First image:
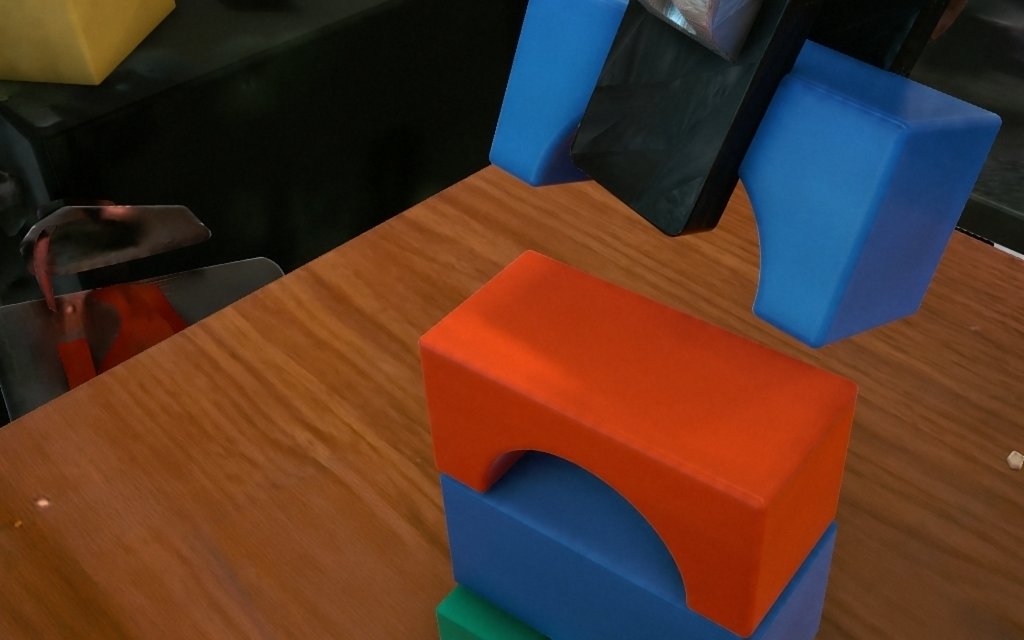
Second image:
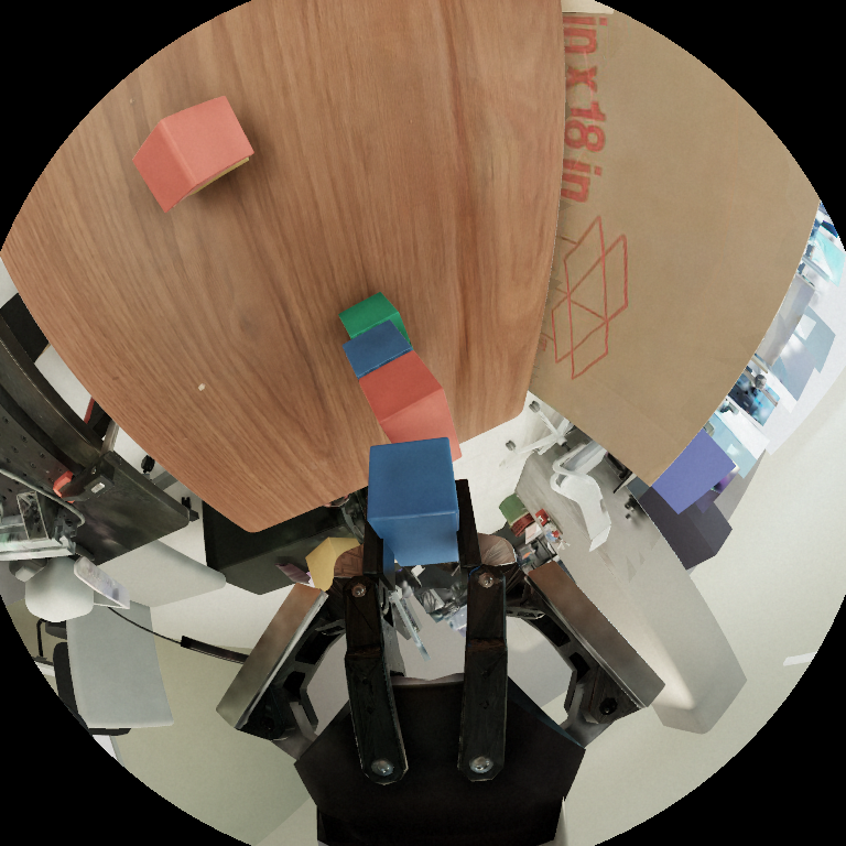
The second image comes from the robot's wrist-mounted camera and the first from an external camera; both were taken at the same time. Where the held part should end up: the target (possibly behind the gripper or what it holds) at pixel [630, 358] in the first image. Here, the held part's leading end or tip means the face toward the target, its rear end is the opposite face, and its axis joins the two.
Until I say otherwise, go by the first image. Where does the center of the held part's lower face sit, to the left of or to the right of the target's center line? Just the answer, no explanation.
Right

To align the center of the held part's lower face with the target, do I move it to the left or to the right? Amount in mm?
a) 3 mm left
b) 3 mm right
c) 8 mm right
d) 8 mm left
d

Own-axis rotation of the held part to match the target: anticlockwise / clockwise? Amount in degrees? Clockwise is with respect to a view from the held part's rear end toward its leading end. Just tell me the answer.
8 deg anticlockwise

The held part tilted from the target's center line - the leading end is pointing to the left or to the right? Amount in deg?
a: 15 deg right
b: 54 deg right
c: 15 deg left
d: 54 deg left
c

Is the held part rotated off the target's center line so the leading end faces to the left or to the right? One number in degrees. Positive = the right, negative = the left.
-15

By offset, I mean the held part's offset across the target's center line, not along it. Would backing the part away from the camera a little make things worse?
Yes

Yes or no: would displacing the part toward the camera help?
Yes

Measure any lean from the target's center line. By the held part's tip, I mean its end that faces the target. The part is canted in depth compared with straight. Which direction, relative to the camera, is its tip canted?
Toward the camera

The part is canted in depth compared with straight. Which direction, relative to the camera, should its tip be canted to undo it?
Away from the camera
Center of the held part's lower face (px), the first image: [692, 236]
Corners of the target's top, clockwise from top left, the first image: [412, 338], [527, 244], [864, 380], [764, 509]
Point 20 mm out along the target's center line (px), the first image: [631, 249]
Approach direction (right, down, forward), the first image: [0.05, 0.77, 0.63]
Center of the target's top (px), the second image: [428, 443]
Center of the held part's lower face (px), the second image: [418, 481]
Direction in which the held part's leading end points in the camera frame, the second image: [-0.07, -0.76, 0.65]
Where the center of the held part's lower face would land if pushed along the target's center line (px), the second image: [403, 453]
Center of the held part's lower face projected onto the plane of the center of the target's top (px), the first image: [688, 321]

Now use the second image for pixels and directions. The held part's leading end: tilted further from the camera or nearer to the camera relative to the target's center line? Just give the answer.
Further
